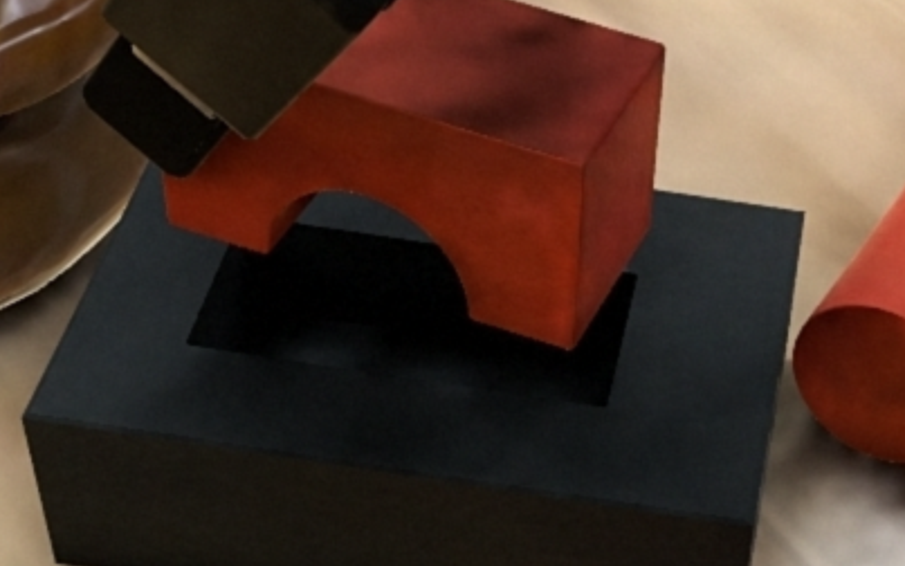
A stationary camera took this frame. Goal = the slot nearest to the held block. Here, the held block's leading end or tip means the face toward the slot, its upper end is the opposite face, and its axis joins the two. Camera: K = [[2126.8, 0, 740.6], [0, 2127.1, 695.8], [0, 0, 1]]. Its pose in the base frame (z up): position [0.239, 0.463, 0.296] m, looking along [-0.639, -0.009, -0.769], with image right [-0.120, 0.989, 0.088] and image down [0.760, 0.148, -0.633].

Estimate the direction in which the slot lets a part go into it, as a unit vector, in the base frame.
[0.00, 0.00, -1.00]
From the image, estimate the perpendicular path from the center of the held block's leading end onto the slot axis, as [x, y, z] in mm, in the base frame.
[-2.8, -0.3, 0.0]
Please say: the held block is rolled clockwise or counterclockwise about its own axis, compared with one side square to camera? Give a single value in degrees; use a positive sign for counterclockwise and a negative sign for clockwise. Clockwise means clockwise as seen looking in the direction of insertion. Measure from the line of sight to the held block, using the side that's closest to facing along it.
-25.4
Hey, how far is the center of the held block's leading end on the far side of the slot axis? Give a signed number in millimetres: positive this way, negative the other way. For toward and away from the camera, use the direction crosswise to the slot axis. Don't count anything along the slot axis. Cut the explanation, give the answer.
-2.8
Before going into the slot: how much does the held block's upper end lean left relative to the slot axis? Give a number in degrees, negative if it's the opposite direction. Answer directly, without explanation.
-0.9
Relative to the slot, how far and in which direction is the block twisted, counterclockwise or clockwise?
It's twisted 12.3° clockwise.
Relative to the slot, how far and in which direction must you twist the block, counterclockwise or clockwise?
Twist it 12.3° counterclockwise.
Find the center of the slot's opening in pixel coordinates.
(418, 308)
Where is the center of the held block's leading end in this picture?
(413, 227)
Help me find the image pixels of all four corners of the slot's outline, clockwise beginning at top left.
(241, 214), (638, 273), (606, 407), (184, 344)
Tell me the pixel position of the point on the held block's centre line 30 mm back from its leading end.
(410, 79)
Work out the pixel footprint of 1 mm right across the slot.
5.5
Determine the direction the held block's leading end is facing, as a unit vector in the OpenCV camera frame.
[-0.10, 0.64, 0.76]
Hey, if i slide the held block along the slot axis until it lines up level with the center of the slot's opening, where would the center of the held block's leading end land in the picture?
(416, 318)
